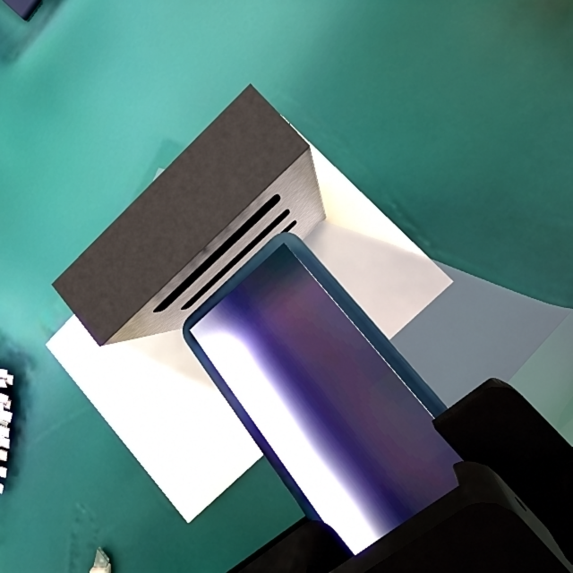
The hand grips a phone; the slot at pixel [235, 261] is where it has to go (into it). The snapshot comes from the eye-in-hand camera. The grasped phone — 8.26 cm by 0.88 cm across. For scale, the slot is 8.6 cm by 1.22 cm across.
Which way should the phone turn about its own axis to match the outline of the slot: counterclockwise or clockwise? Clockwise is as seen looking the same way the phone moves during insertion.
clockwise
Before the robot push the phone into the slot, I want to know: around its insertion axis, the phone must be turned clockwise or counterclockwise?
Clockwise
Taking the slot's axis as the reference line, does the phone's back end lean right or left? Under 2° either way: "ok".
left
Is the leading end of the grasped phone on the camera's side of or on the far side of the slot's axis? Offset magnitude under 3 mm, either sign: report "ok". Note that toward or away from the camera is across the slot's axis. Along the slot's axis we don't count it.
camera's side
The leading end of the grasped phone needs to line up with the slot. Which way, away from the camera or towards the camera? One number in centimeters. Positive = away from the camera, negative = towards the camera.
1.71
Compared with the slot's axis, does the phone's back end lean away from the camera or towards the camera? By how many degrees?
towards, 7°
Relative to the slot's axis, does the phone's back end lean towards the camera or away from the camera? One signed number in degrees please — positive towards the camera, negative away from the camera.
7
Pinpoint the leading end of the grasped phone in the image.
[231, 278]
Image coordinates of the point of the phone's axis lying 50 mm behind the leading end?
[289, 353]
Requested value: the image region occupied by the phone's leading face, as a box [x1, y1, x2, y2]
[180, 229, 283, 322]
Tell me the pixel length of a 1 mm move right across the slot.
1.7
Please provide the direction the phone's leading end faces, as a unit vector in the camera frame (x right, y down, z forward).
[-0.62, -0.75, 0.24]
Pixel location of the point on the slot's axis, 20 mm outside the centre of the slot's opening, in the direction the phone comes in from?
[257, 286]
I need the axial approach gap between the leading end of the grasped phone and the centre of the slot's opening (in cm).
1.07 cm
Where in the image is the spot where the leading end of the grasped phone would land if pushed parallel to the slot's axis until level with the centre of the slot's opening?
[218, 263]
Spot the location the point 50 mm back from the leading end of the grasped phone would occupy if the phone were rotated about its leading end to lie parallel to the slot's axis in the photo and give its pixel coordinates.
[293, 350]
